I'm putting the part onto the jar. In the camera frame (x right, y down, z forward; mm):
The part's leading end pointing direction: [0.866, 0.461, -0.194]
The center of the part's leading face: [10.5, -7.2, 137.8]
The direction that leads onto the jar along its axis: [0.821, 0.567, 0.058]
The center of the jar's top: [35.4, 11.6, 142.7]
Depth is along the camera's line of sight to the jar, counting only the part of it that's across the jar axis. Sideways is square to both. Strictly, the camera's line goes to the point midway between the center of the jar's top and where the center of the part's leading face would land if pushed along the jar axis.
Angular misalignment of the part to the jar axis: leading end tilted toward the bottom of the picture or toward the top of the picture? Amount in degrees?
up, 8°
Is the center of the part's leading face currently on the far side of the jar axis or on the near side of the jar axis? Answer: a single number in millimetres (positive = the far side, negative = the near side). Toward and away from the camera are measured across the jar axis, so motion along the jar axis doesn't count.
-3.0
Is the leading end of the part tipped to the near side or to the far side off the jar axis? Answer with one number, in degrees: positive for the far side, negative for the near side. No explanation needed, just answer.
-14
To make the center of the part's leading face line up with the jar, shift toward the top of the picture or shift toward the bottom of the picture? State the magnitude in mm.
down, 1.5 mm
